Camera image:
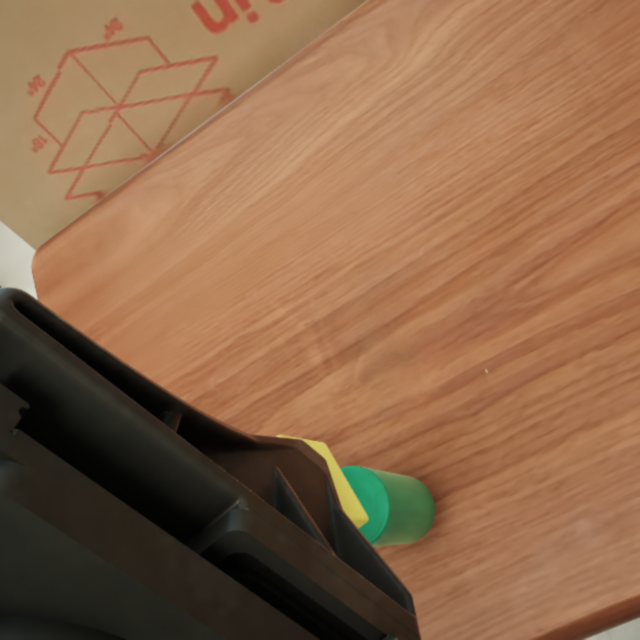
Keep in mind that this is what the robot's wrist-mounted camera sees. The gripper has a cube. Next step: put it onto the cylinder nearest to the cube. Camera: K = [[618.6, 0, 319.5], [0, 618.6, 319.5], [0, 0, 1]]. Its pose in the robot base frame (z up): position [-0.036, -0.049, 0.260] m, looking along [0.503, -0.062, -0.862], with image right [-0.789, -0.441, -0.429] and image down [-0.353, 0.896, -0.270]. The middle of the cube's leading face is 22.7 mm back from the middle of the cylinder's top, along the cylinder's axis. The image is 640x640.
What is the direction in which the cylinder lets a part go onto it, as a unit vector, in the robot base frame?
[0.00, 0.00, -1.00]
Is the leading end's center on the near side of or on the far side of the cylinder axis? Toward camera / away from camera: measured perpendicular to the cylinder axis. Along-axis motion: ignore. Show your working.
Leading end at (316, 504), cylinder at (351, 506)
Gap along the axis ≈ 22.7 mm
Pushed straight on, it lands at (343, 505)
Its miss has a component of 7.5 px to the far side
Scale that way ≈ 2.52 px/mm
Offset = 7.5 / 2.52 = 3.0 mm
Final answer: far side
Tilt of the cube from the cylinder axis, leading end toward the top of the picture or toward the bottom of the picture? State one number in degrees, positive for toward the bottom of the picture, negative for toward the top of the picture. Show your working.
Leading end at (316, 504)
10 mm back along its center line: (300, 504)
If it were straight, that would be at (303, 503)
The difference has a component of 0.8 px toward the bottom of the picture
At about 3.25 px/mm, that's 0.8 / 3.25 = 0.2 mm
Its back end leans asin(0.2 / 10) = 1° that way, so its leading end points toward the top of the picture
Final answer: -1
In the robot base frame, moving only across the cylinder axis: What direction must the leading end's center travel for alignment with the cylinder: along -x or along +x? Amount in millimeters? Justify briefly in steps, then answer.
Move toward the bottom of the picture ≈ 0.5 mm, along [-0.46, 0.89, 0.00]
Move to the far side ≈ -3.0 mm, along [0.89, 0.46, 0.00]
x: 0.5 × -0.46 + -3.0 × 0.89 = -2.9 mm
Final answer: -x, 2.9 mm
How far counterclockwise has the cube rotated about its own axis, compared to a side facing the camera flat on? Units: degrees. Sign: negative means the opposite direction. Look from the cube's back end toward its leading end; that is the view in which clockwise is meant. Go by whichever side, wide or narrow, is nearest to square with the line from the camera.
32
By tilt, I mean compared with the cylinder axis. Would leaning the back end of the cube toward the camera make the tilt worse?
No
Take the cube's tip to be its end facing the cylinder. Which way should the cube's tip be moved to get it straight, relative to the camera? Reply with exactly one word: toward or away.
away
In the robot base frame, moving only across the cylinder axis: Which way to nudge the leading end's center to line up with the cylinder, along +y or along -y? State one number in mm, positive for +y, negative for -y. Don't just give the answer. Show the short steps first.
Move toward the bottom of the picture ≈ 0.5 mm, along [-0.46, 0.89, 0.00]
Move to the far side ≈ -3.0 mm, along [0.89, 0.46, 0.00]
y: 0.5 × 0.89 + -3.0 × 0.46 = -0.9 mm
Final answer: -0.9
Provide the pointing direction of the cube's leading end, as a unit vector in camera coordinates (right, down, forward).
[0.51, 0.24, 0.83]
